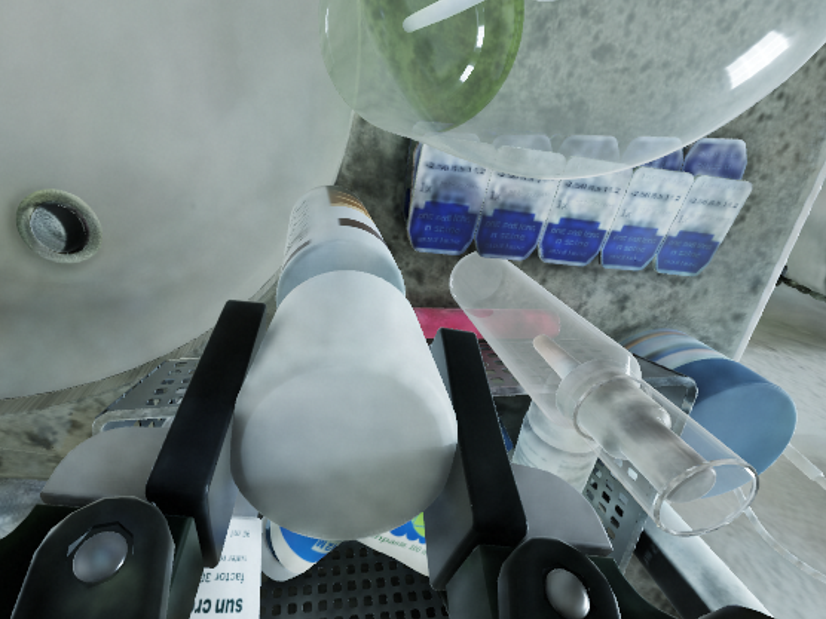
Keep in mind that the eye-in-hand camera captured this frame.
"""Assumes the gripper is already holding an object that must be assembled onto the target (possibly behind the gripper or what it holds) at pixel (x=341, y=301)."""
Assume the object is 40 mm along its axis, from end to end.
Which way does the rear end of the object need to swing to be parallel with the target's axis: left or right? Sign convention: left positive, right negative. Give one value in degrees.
-4
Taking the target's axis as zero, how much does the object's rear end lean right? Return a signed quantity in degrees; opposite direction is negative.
-4
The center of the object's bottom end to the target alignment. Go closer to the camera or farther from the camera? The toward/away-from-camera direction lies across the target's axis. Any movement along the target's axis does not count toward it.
closer
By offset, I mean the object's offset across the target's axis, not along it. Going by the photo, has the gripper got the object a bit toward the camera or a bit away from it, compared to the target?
A bit away from the camera, 2 mm.
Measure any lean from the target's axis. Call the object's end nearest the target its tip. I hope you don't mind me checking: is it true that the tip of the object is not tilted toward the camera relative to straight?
Yes
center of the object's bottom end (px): (344, 341)
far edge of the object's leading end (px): (353, 405)
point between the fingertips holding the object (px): (345, 347)
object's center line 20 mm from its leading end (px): (343, 385)
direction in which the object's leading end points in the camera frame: [-0.02, -0.31, 0.95]
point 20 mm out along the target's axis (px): (346, 339)
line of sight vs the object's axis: 24°
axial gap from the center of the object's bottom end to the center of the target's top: 17 mm
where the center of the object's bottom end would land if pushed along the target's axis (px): (340, 308)
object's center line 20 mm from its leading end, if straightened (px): (352, 395)
